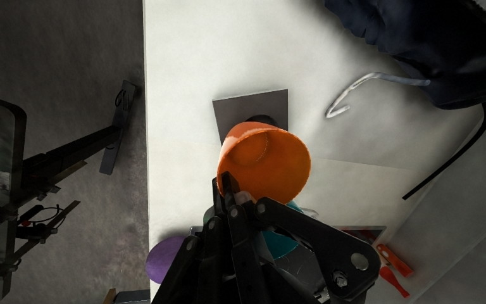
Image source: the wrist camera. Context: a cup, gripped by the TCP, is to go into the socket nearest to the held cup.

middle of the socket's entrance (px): (259,137)
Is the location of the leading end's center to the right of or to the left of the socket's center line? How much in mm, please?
21.0 mm left
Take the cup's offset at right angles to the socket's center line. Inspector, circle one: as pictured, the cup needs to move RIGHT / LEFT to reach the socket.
Right
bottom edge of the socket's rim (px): (258,157)
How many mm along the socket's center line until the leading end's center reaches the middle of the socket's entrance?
Can't tell exactly from this far: roughly 0 to 20 mm. A closer look would settle it.
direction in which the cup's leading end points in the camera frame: [-0.18, -0.41, 0.89]
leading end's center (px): (246,141)
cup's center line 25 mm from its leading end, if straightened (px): (250,149)
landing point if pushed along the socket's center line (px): (244,138)
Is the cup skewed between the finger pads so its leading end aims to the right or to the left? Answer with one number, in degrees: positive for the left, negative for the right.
4.3
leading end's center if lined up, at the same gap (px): (262,140)
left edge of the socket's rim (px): (237,138)
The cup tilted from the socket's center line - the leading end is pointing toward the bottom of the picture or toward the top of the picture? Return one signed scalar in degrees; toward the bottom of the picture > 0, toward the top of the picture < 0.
-0.7
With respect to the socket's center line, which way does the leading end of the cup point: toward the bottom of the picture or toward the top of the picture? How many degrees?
0.7° up
